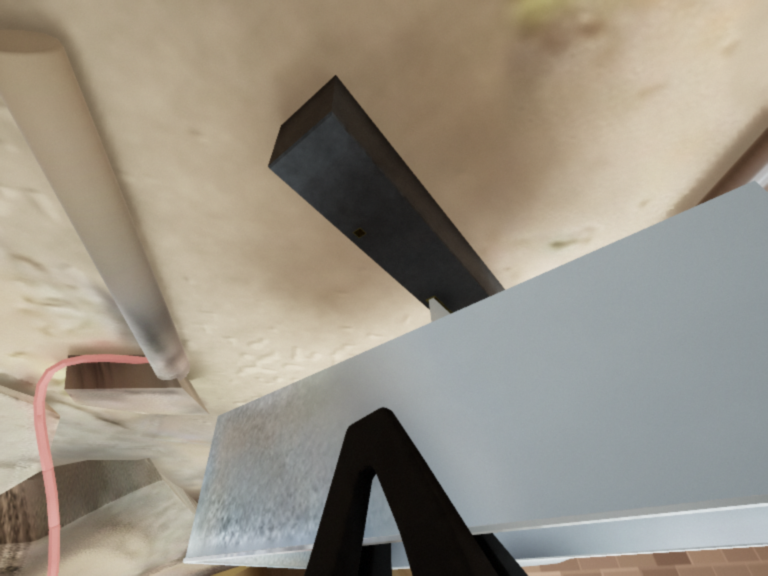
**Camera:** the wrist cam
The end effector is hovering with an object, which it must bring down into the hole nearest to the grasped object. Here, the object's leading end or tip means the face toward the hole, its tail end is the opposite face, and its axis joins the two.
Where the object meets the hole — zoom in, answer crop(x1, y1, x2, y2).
crop(310, 210, 600, 500)
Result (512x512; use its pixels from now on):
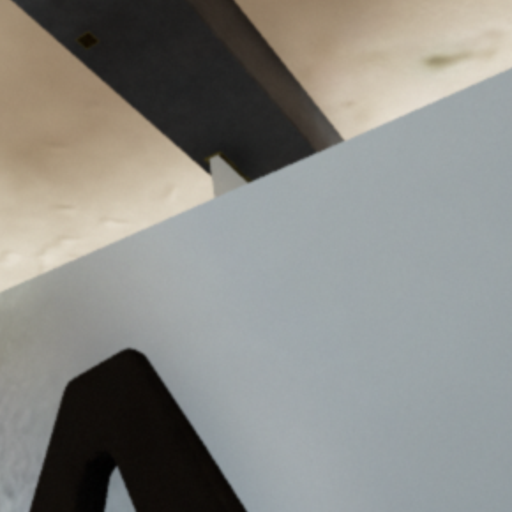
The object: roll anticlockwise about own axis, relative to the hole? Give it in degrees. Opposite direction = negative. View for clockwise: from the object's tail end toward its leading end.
0
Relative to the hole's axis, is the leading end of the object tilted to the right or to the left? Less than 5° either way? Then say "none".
none
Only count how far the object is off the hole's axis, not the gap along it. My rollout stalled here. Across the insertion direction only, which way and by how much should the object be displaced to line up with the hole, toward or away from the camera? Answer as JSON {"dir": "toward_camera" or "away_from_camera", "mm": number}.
{"dir": "away_from_camera", "mm": 4}
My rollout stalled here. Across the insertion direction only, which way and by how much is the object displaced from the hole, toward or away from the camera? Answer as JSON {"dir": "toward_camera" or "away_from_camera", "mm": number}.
{"dir": "toward_camera", "mm": 4}
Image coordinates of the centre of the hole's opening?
(238, 180)
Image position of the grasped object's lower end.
(236, 178)
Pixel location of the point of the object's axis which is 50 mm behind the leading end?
(268, 359)
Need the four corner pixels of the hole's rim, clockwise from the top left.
(207, 161), (222, 154), (268, 197), (253, 203)
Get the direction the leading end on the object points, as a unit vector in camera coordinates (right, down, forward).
[-0.03, -0.76, 0.65]
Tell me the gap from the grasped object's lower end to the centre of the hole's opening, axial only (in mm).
2 mm
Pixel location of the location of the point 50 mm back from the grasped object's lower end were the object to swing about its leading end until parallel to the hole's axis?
(272, 358)
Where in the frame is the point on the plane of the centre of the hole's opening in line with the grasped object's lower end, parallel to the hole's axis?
(235, 171)
